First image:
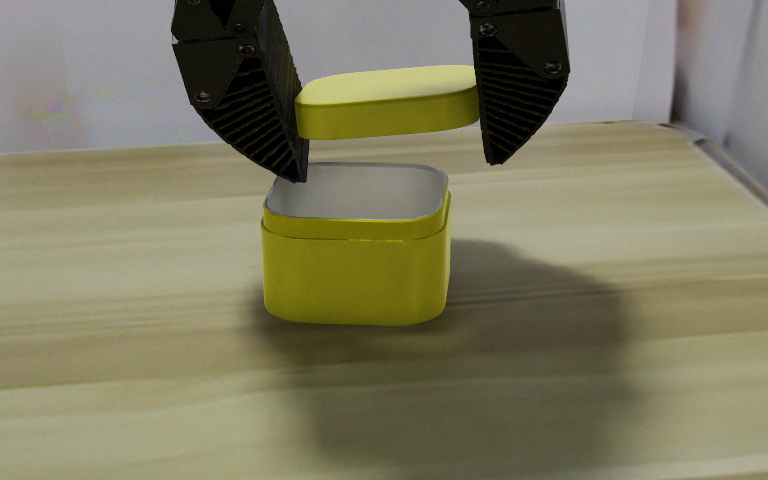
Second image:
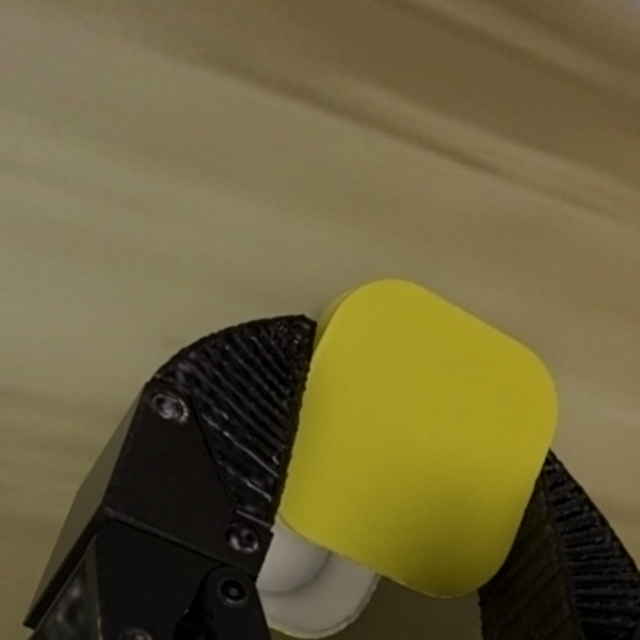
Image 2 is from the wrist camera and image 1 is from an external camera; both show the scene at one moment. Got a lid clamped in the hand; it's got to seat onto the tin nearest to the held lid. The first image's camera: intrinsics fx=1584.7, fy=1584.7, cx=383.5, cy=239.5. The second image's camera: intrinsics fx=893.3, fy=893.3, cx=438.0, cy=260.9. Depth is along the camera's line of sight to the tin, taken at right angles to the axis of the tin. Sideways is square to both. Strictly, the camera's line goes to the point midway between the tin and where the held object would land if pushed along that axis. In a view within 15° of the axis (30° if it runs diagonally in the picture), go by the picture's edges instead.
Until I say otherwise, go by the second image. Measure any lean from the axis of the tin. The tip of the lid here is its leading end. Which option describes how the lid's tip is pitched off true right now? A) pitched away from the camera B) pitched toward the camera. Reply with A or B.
A
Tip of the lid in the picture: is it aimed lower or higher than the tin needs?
lower
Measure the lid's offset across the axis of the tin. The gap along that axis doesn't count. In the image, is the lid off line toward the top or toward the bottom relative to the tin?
Toward the top
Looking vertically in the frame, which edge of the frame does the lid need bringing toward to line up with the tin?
The bottom edge
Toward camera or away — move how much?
9 mm toward the camera.
